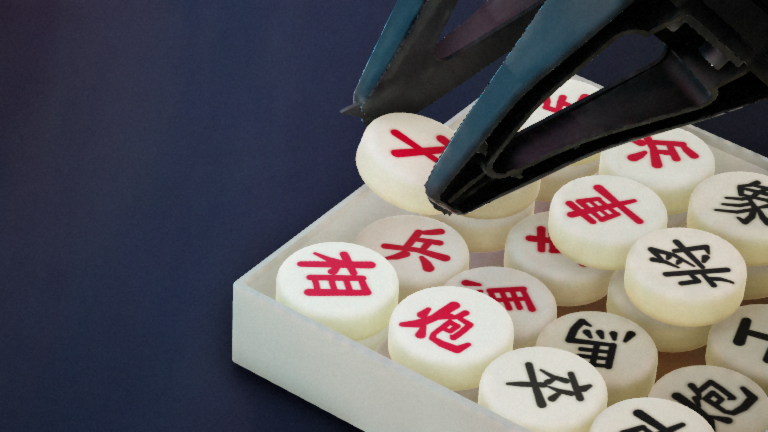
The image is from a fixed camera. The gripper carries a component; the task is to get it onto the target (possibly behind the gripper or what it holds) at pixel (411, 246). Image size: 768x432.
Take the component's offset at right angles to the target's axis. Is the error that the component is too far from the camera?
Yes

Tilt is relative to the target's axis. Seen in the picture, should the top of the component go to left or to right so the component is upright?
left

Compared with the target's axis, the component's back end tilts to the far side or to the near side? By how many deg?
0.5 degrees to the near side

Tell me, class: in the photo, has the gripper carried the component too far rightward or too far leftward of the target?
It has carried it too far leftward.

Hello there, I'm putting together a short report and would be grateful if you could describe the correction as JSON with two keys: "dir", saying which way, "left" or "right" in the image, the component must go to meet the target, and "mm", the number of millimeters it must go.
{"dir": "right", "mm": 1}

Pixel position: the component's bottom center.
(409, 178)

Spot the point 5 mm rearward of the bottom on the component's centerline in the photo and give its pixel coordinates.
(417, 161)

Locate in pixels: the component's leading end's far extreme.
(412, 144)

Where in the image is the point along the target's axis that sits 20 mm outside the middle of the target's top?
(415, 174)

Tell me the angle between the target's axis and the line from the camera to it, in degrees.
52.5

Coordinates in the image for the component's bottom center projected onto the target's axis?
(414, 185)
